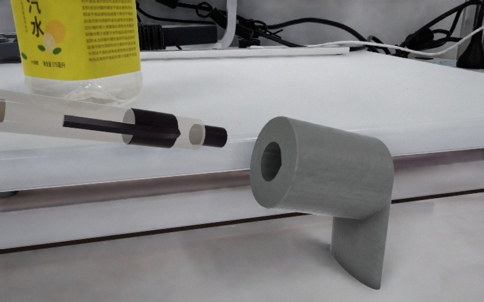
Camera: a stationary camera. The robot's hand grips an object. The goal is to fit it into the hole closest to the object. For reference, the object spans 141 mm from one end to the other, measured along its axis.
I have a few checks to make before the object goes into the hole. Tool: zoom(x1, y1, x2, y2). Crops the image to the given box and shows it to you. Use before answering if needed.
zoom(80, 30, 340, 290)
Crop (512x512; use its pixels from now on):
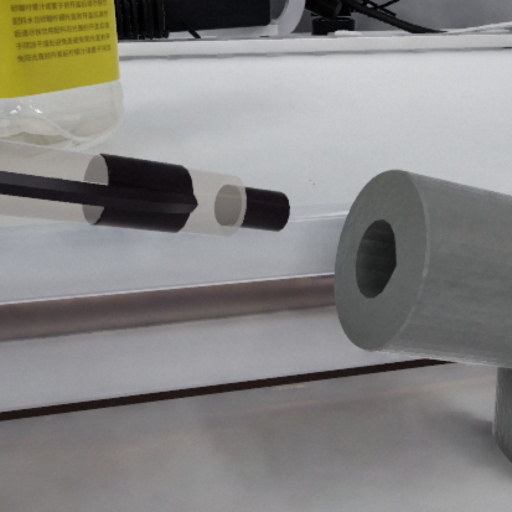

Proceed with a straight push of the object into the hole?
No. Tilt the object's back end 3 deg toward the top of the picture and 11 deg further from the camera, pivoting on its leading end. Shift the object 5.3 mm toward the bottom of the picture and 2.0 mm nearer to the camera. Then slide it straight in.
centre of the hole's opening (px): [375, 259]
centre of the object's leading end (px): [279, 211]
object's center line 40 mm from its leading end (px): [54, 184]
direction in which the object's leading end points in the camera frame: [0.81, 0.08, 0.59]
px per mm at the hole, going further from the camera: 2.6
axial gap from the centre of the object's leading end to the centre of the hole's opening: 19.7 mm
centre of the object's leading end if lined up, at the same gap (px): [278, 242]
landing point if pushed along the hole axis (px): [375, 230]
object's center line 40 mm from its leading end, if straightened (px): [45, 167]
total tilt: 12 deg
